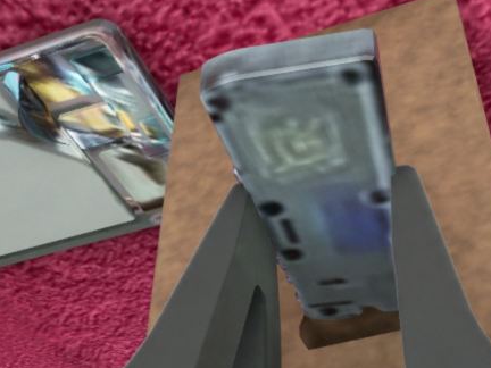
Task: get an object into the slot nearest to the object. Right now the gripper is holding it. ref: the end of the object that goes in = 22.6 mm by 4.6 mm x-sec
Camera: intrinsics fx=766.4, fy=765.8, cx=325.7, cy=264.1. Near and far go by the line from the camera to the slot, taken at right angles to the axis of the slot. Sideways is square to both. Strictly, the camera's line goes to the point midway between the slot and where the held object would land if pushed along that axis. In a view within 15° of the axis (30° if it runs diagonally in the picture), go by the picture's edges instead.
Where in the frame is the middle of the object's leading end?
(361,307)
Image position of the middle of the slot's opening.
(366,317)
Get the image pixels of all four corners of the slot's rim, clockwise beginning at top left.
(299,313), (432,282), (438,321), (299,352)
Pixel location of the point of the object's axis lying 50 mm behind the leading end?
(306,142)
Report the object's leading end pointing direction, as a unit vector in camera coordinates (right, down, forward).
[0.19, 0.49, 0.85]
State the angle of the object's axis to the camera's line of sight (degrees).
28 deg
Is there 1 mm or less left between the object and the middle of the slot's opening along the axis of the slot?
yes
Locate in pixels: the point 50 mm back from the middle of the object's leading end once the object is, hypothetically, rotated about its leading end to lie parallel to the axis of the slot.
(259,118)
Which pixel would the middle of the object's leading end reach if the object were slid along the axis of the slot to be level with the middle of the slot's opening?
(362,309)
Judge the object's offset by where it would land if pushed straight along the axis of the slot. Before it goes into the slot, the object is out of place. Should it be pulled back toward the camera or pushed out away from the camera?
Pulled back
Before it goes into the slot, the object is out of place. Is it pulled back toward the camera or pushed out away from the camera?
Pushed out
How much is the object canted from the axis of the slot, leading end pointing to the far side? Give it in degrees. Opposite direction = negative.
10
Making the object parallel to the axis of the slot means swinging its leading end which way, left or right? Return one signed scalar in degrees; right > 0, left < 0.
5
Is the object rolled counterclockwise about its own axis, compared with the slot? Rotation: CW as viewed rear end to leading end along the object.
no
